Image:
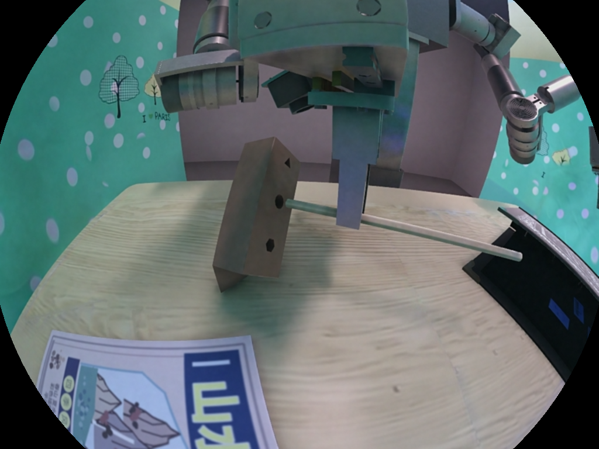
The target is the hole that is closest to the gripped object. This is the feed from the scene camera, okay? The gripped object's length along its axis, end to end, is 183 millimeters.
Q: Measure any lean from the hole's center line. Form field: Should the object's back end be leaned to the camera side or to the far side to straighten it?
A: The back end should be leaned 8° to the camera side.
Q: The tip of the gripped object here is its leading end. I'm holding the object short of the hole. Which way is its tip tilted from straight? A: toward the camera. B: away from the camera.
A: A
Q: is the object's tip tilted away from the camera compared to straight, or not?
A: no
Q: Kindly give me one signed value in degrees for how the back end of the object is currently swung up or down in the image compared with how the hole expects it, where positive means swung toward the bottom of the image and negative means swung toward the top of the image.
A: +10°
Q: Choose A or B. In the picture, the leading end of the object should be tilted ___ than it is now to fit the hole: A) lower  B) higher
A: A
